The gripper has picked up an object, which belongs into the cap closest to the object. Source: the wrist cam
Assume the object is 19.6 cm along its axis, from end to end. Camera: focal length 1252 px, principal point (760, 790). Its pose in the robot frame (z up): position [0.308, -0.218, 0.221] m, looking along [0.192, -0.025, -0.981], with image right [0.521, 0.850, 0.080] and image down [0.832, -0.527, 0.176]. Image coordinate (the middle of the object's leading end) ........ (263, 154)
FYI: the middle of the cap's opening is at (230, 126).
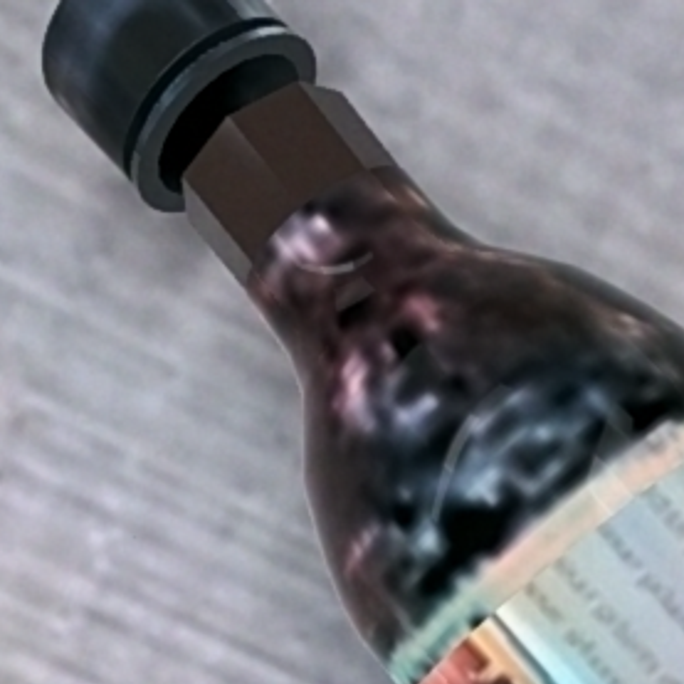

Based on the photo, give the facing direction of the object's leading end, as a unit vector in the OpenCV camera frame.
[-0.62, -0.77, -0.15]
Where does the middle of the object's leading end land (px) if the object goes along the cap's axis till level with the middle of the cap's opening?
(196, 81)
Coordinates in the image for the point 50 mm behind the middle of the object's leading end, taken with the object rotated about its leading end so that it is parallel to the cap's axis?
(540, 456)
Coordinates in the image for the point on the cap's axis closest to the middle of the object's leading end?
(291, 193)
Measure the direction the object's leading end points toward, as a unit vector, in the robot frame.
[-0.99, -0.12, -0.04]
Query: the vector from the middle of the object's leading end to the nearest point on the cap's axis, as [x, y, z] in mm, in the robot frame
[0.3, -0.9, -14.3]
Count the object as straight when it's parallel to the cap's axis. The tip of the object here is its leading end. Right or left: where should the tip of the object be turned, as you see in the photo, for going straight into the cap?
left
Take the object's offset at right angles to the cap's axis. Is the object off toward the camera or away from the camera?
toward the camera
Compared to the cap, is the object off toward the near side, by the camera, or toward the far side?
Toward the near side, 14.4 mm.
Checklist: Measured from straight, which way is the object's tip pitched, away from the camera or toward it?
The tip is pitched 1.7° away from the camera.
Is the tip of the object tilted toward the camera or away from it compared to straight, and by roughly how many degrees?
Away from the camera, 1.7°
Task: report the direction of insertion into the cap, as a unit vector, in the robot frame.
[-0.98, -0.19, -0.01]
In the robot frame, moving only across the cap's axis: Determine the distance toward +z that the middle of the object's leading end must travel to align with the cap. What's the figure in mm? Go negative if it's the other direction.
-14.3
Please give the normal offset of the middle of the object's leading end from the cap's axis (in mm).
14.4 mm
